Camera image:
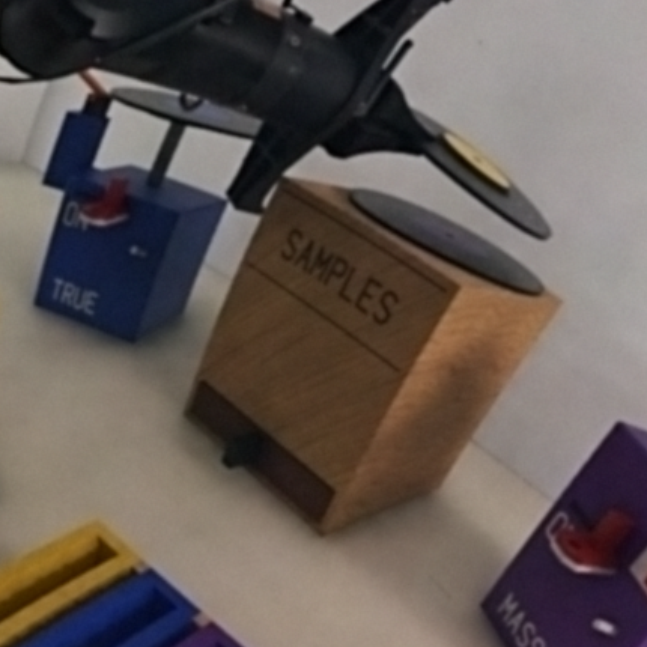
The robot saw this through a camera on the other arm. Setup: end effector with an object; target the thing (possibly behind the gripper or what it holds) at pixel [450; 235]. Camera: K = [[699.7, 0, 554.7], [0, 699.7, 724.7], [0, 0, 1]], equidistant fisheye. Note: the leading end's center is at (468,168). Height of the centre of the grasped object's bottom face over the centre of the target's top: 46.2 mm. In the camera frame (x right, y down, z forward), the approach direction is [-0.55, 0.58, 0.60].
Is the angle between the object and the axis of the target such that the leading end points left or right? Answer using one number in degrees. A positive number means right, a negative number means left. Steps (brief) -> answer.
Leading end at (468,168)
10 mm back along its center line: (478,158)
If it were straight, that would be at (476,156)
The difference has a component of 3.0 px right
At about 1.47 px/mm, that's 3.0 / 1.47 = 2.0 mm
Its upper end leans asin(2.0 / 10) = 12° that way, so its leading end points left
Answer: -12
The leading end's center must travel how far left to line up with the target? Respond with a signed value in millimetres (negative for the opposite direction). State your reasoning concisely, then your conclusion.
Leading end at (468,168), target at (450,235)
Gap along the axis ≈ 46.2 mm
Pushed straight on, it lands at (433,223)
Its miss has a component of 21.1 px left
Scale that way ≈ 1.44 px/mm
Offset = 21.1 / 1.44 = 14.7 mm
Answer: -14.7
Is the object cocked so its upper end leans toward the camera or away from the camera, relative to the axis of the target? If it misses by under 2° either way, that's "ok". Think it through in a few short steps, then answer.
If it were straight, the object would be seen about 87° from end-on
It's seen about 81° from end-on
Its upper end leans 87 - 81 = 6° toward the camera, so its leading end points away from the camera
Answer: toward
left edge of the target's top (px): (351,188)
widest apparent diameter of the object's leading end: 213 px
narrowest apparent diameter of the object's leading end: 34 px
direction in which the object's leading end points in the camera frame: [-0.71, 0.43, 0.55]
